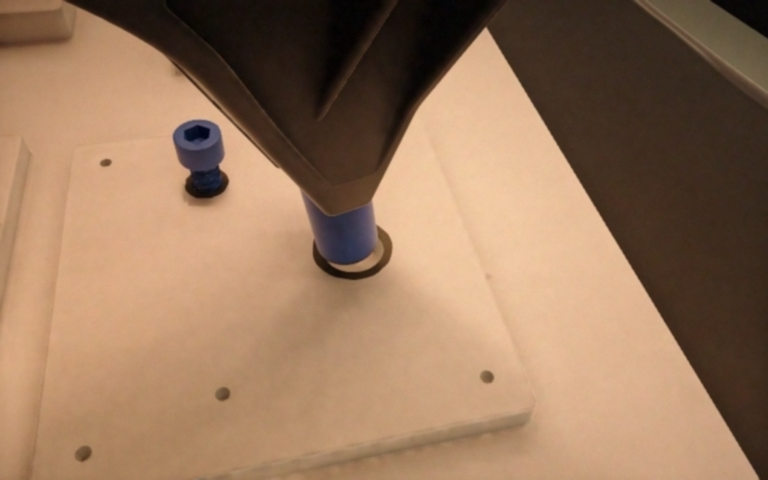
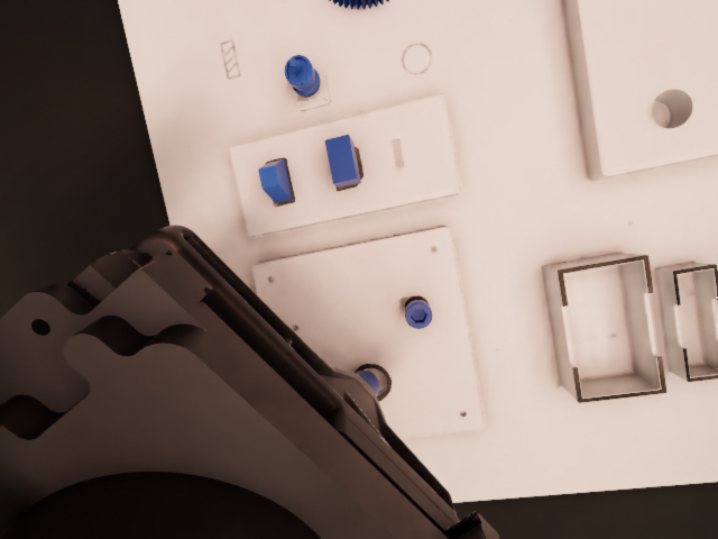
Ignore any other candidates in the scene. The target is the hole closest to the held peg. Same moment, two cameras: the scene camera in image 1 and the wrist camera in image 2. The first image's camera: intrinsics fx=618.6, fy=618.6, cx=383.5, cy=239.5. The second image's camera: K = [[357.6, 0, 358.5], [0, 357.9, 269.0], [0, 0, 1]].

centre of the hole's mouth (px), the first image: (352, 247)
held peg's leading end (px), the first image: (347, 239)
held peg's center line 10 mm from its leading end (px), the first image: (342, 217)
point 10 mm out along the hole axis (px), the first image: (353, 223)
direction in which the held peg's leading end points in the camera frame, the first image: [0.08, 0.56, 0.83]
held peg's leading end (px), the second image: (364, 385)
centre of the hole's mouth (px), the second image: (371, 383)
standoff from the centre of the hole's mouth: 6.9 mm
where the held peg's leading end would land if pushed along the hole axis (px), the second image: (366, 380)
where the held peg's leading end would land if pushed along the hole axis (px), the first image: (347, 256)
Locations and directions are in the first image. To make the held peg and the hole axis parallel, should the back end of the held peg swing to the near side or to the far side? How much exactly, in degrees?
6 deg to the far side
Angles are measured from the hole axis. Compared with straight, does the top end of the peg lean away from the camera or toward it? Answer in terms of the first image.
toward
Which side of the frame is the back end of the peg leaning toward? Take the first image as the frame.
Left
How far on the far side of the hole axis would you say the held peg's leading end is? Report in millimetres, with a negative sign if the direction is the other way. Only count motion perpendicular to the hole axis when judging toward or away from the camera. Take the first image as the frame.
-3.2
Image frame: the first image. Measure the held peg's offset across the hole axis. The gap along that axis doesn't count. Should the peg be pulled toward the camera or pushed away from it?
pushed
